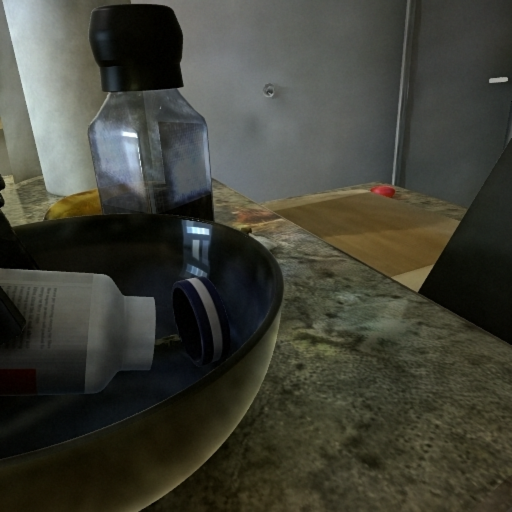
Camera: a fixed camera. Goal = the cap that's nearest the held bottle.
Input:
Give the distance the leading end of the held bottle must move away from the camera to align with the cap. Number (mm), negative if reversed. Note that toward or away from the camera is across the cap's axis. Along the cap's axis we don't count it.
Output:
-1.5

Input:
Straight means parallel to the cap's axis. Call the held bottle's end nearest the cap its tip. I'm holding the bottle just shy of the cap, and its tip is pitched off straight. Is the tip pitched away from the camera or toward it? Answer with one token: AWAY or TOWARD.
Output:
TOWARD

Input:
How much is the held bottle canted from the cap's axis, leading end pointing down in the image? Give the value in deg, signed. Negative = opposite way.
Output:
18

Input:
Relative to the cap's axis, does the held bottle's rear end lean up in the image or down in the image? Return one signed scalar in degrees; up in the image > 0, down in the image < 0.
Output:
18
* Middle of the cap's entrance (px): (186, 324)
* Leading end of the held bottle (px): (150, 333)
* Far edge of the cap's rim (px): (177, 327)
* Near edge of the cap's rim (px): (197, 321)
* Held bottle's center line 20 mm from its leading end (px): (103, 332)
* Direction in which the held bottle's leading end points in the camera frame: [0.94, 0.07, 0.32]
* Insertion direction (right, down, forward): [0.87, -0.23, 0.43]
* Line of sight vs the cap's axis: 75°
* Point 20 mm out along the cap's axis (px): (143, 338)
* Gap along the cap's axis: 15.9 mm
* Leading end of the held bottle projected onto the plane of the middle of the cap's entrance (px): (184, 322)
